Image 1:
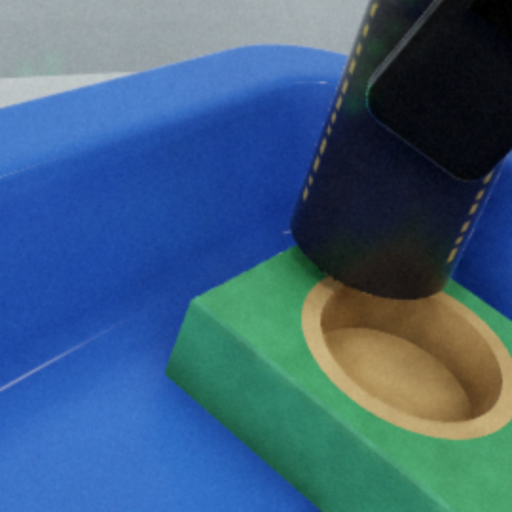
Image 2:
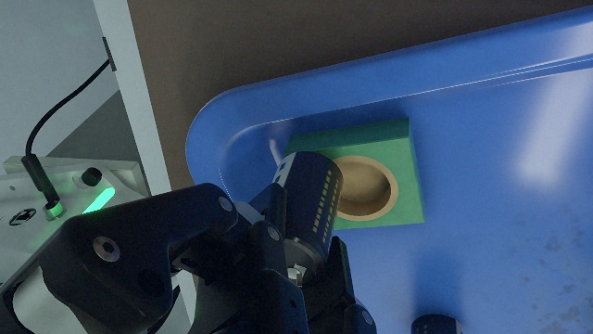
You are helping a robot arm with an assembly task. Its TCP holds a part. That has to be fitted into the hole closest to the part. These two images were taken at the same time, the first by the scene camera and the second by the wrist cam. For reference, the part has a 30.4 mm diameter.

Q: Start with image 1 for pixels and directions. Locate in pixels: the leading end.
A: (369, 246)
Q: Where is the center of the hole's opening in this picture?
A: (412, 346)
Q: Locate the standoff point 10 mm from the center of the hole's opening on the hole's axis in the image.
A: (435, 299)
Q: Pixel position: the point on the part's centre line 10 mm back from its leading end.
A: (388, 200)
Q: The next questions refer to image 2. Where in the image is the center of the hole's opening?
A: (355, 189)
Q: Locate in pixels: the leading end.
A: (310, 177)
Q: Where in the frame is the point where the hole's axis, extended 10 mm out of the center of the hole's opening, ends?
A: (353, 203)
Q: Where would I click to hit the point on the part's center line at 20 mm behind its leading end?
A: (301, 207)
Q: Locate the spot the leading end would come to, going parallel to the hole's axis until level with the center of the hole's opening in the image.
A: (311, 173)
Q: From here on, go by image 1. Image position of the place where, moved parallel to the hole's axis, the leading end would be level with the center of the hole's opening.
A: (363, 259)
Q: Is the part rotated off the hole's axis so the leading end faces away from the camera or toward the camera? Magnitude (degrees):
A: 1° away
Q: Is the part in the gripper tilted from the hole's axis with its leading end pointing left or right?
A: right
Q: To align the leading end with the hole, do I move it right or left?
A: right
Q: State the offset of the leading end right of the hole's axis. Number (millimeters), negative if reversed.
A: -14
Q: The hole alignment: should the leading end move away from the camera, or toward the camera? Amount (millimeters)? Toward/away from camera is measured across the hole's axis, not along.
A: 17 mm toward
